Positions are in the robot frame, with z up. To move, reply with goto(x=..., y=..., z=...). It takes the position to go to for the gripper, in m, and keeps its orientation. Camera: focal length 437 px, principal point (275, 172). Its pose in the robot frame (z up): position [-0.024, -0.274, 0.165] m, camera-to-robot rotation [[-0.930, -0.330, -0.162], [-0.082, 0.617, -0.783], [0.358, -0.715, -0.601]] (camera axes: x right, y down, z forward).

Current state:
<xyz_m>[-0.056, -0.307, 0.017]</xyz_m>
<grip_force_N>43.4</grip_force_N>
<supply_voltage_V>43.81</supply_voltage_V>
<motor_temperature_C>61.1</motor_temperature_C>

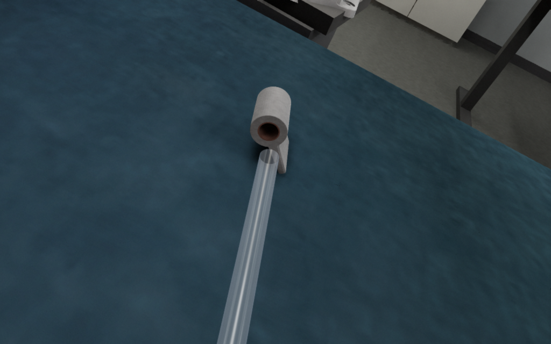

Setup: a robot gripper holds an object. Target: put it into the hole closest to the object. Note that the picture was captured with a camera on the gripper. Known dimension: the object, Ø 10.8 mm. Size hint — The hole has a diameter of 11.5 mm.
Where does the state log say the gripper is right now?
[-0.056, -0.307, 0.017]
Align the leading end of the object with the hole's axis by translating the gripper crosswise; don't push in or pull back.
goto(x=-0.053, y=-0.307, z=0.019)
